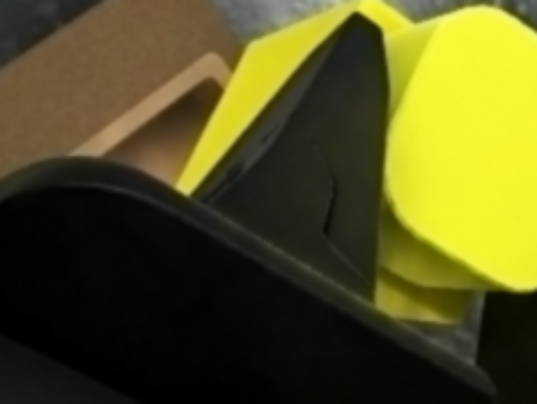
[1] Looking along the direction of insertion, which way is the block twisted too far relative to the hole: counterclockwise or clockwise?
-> counterclockwise
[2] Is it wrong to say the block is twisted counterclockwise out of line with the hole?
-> No
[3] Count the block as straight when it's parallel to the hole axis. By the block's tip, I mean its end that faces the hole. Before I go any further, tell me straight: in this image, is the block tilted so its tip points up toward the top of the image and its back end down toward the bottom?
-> Yes
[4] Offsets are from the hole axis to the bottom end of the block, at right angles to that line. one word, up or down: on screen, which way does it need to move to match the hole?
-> down
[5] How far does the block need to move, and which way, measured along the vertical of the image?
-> 1.1 mm toward the bottom
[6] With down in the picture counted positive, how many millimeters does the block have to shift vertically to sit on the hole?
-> 1.1 mm
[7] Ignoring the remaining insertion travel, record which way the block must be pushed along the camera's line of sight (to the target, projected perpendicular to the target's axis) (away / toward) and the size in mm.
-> Toward, 3.8 mm
